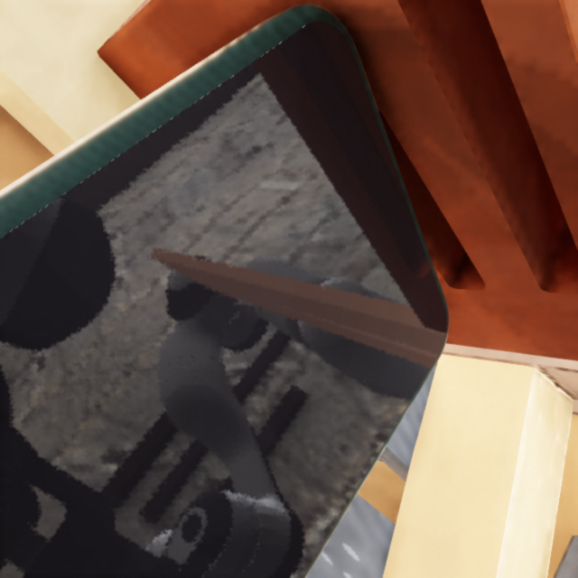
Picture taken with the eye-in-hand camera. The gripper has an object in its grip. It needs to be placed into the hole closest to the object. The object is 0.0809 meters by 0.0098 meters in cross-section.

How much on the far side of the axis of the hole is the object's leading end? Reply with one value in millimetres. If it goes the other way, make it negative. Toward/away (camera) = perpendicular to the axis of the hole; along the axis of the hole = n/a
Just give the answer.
-5.3

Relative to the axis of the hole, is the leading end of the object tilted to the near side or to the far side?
Far side

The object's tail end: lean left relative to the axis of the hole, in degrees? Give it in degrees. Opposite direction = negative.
10.8

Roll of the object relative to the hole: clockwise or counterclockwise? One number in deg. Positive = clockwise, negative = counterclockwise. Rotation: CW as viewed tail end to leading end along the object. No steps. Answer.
3.5

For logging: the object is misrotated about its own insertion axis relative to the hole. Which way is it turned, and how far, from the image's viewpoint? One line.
clockwise 3.5 degrees

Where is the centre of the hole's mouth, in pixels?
(402, 185)

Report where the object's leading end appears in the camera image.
(393, 194)

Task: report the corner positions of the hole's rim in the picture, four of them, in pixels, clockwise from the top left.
(276, 35), (319, 10), (489, 290), (450, 288)

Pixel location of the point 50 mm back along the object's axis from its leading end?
(242, 369)

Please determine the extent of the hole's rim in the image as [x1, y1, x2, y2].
[276, 10, 489, 290]

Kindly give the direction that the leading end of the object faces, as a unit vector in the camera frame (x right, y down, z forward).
[0.59, -0.66, 0.46]

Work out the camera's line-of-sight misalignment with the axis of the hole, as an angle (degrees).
51.5°

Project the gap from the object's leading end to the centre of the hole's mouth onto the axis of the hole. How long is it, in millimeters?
7.2 mm

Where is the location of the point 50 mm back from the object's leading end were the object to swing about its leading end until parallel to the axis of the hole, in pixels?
(287, 409)

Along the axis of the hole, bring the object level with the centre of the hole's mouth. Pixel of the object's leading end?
(405, 169)

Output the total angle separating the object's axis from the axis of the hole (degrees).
13.4°
